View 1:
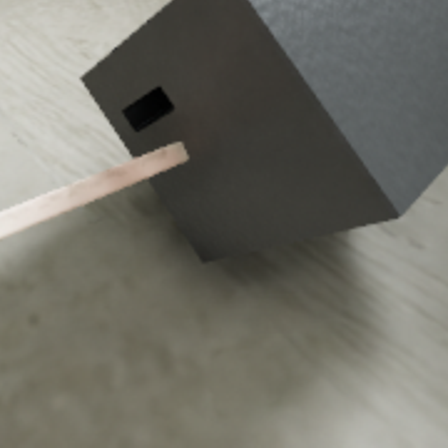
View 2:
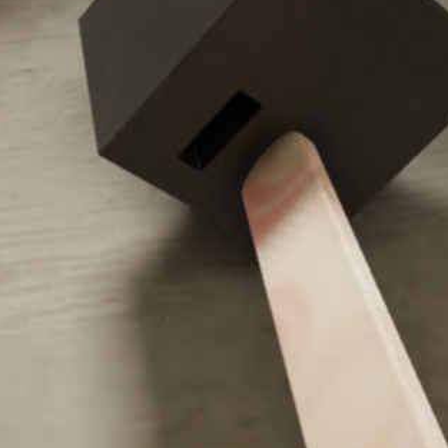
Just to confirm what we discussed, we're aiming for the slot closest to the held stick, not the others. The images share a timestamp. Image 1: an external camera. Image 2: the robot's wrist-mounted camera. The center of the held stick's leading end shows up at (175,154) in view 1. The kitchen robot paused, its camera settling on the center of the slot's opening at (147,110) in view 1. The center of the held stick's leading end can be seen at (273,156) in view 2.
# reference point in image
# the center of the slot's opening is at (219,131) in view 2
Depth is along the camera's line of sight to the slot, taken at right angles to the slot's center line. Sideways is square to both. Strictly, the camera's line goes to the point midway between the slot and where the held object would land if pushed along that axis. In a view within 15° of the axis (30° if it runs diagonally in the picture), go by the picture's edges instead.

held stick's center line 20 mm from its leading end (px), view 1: (93,188)
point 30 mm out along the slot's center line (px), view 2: (256,251)
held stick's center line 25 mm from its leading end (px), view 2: (295,224)
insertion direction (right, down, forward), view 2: [-0.21, -0.62, 0.76]
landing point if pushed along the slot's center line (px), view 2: (271,150)
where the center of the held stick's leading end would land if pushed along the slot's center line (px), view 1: (181,150)
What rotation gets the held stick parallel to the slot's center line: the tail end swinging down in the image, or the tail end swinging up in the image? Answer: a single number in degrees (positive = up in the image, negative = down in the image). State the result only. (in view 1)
-12
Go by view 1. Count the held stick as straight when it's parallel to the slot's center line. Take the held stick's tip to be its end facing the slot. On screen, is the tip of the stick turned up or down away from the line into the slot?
down
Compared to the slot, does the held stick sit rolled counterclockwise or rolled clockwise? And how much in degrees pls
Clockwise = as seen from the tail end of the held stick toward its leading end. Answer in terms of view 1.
2° clockwise
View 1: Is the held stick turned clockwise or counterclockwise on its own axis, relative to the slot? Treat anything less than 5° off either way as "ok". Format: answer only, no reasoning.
ok
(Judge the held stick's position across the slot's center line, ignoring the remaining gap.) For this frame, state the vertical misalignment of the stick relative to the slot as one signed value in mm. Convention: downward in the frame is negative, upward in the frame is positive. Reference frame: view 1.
-9.9 mm
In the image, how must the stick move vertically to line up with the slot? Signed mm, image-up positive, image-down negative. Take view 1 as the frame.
+9.9 mm
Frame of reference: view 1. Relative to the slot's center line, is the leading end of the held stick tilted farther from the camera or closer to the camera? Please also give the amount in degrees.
7° farther
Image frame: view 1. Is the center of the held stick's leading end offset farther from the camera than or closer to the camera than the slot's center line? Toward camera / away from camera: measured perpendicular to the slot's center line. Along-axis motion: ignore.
closer
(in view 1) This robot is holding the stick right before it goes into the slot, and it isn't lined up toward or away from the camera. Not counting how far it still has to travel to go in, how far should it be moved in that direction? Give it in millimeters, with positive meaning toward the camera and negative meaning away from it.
-1.4 mm
